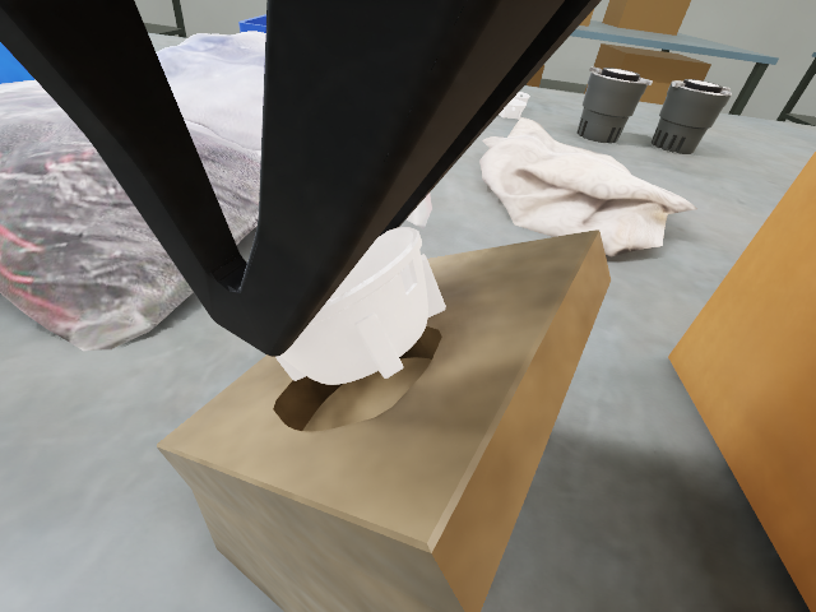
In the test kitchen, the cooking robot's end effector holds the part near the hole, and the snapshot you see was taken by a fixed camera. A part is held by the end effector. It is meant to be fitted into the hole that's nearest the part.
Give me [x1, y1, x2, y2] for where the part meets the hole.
[140, 232, 520, 612]
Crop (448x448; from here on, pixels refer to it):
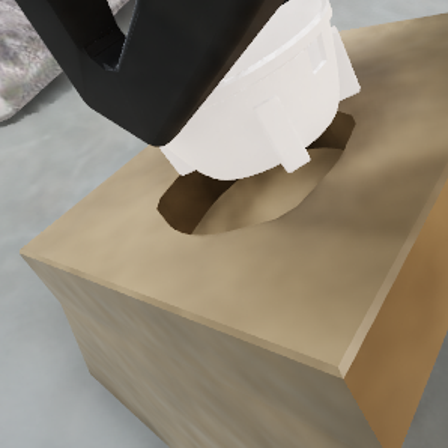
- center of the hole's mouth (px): (255, 161)
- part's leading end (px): (270, 130)
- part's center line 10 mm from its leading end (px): (244, 84)
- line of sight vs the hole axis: 64°
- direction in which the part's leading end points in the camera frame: [0.42, 0.83, 0.37]
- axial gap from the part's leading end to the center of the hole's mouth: 3.3 mm
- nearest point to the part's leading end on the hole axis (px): (247, 146)
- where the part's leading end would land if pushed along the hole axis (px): (277, 144)
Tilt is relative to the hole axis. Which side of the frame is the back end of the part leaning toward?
Left
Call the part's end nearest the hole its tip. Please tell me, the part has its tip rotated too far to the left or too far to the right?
Too far to the right.
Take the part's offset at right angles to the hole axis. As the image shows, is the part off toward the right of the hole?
Yes
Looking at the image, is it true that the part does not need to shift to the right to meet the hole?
Yes
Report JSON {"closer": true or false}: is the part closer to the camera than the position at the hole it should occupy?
{"closer": false}
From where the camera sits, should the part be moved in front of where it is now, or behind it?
in front
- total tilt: 2°
